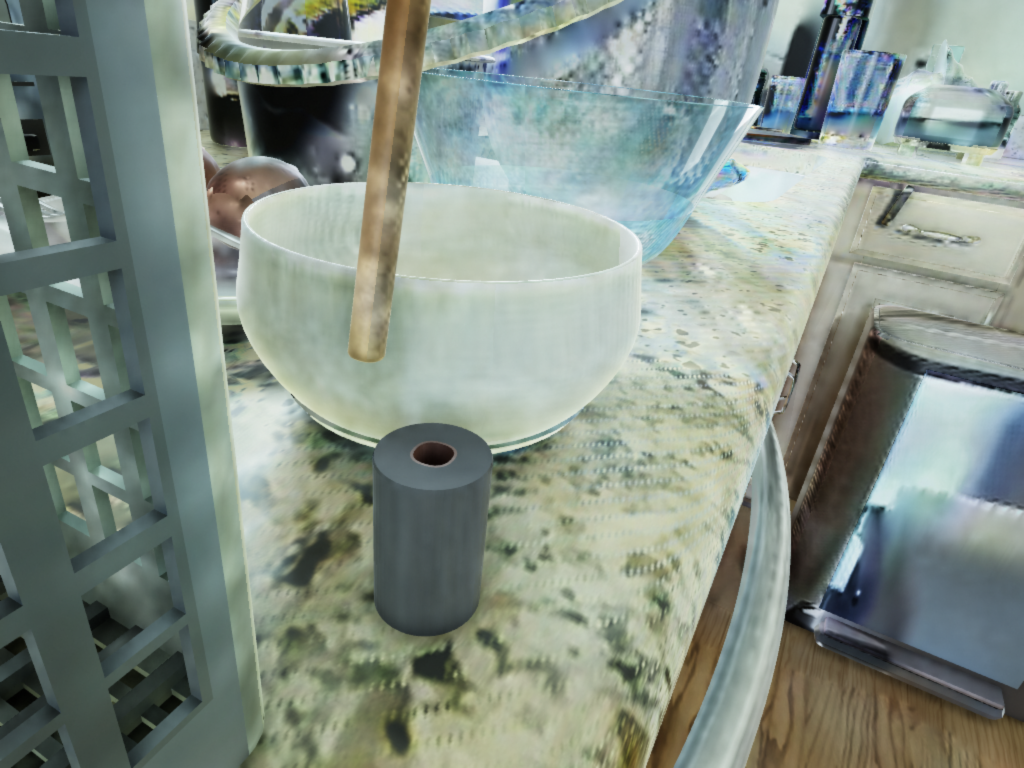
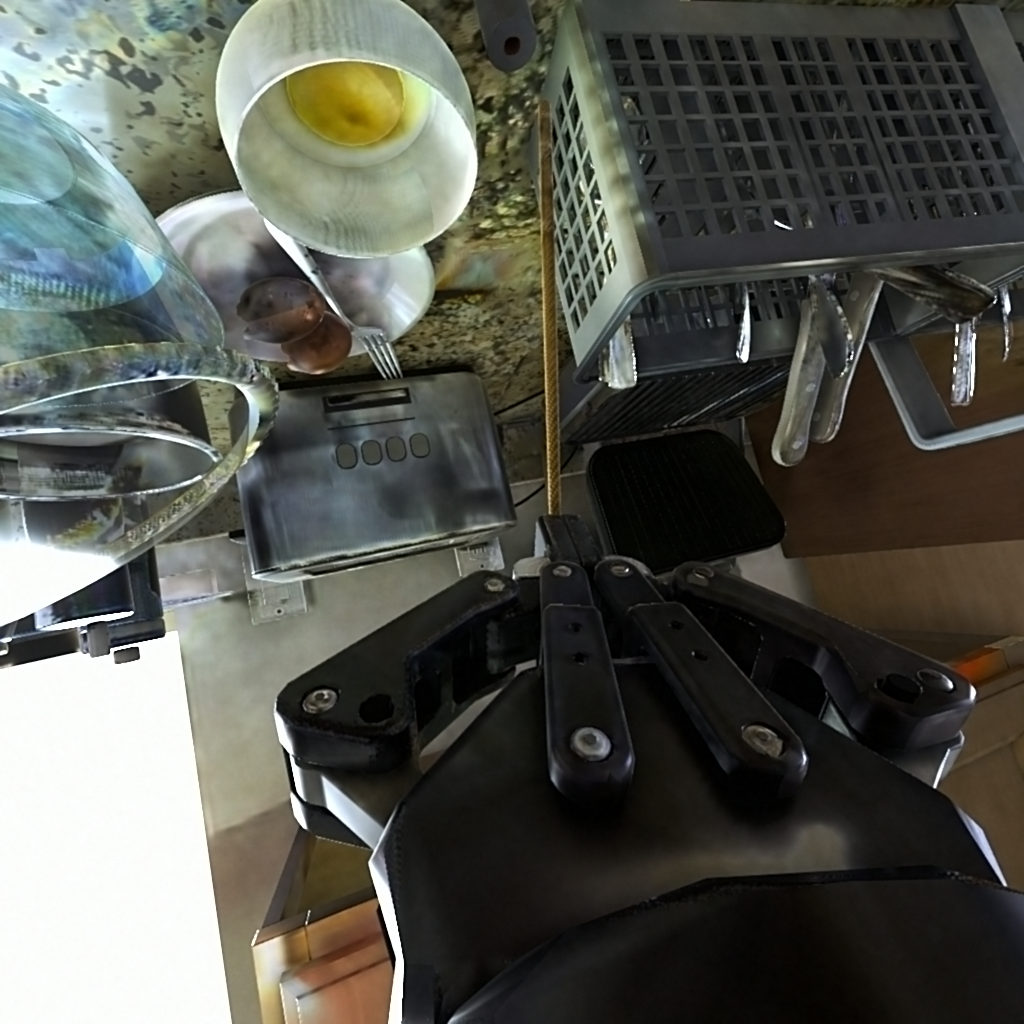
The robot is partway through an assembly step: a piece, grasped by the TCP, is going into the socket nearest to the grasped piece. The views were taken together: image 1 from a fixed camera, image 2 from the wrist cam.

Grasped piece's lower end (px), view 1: x=365, y=359
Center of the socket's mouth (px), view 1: x=433, y=453
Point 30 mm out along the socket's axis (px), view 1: x=441, y=290
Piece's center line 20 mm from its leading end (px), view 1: x=382, y=222
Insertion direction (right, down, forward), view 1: [-0.10, 0.88, 0.46]
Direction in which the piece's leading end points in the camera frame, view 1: [-0.18, 0.94, 0.27]
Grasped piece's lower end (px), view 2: x=544, y=104
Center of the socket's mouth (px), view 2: x=512, y=45
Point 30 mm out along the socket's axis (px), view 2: x=528, y=110
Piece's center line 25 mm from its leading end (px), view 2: x=545, y=156
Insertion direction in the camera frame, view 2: [-0.22, -0.97, 0.12]
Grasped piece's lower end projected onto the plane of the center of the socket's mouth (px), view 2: x=533, y=62
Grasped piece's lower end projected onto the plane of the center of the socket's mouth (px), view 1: x=367, y=472
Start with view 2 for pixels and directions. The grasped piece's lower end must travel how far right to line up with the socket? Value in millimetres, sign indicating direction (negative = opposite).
-6.6
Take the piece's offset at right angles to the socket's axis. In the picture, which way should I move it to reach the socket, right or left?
left
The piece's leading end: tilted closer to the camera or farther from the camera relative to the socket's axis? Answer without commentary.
Farther
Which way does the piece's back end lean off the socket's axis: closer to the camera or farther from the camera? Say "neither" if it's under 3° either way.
Closer
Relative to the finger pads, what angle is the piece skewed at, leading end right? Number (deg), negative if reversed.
0
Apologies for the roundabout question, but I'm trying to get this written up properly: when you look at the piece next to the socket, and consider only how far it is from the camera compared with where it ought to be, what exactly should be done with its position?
Move it closer to the camera
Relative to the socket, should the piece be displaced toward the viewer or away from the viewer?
Toward the viewer
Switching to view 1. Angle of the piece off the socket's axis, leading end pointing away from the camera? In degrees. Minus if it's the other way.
-10
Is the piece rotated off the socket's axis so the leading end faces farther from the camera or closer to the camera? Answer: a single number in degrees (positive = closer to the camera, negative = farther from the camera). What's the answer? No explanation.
+10
